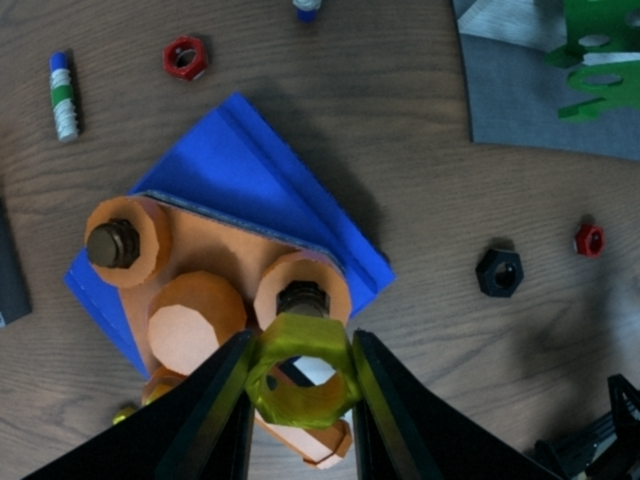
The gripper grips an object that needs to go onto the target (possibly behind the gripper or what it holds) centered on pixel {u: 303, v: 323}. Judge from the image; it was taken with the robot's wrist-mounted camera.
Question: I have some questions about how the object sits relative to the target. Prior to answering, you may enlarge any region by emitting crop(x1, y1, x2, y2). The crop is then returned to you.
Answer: crop(230, 280, 410, 460)
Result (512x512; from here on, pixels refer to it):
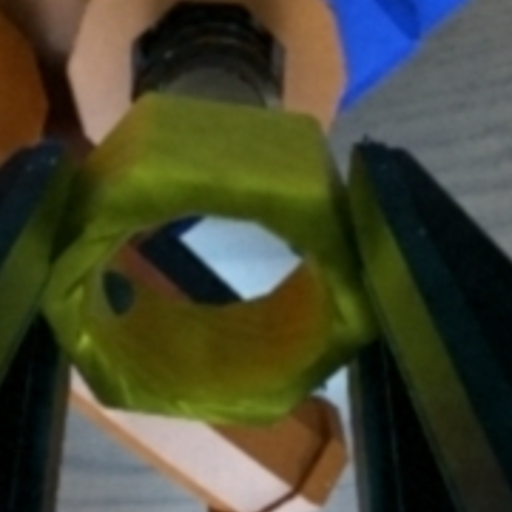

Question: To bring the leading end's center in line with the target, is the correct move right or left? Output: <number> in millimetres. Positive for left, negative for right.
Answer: 0

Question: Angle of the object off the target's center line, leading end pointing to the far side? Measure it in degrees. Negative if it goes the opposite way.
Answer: -5.5

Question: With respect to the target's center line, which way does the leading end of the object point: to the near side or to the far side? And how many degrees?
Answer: 5.5° to the near side

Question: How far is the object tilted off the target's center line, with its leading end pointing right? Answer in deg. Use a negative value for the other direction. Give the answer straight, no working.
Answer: 1.6
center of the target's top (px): (209, 124)
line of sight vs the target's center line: 22.2°
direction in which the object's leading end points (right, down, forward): [-0.03, -0.23, 0.97]
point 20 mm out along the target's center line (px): (211, 189)
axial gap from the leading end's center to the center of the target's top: 28 mm
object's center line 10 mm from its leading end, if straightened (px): (210, 270)
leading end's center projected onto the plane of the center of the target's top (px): (208, 124)
